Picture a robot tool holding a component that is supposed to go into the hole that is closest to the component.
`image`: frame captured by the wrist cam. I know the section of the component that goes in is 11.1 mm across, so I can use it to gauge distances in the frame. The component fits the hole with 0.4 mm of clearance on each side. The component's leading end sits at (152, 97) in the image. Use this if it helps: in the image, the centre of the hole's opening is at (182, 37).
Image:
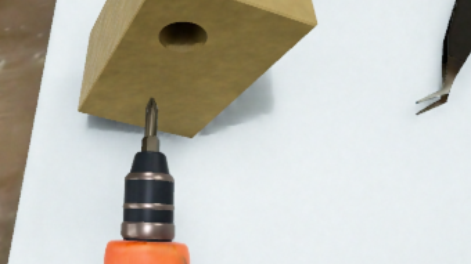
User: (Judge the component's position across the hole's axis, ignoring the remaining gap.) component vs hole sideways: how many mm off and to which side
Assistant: 7.0 mm, left
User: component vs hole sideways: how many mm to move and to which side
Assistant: 7.0 mm, right
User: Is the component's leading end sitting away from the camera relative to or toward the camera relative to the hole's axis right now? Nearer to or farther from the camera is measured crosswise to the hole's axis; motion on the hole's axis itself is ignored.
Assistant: Away
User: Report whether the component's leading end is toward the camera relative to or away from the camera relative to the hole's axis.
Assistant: Away
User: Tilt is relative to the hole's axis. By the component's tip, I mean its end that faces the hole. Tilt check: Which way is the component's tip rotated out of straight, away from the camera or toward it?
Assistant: The tip is rotated 17° toward the camera.
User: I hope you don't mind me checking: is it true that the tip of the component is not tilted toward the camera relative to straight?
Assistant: No
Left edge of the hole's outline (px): (158, 36)
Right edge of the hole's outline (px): (207, 38)
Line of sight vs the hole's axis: 51°
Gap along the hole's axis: 13.2 mm
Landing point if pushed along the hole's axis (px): (154, 53)
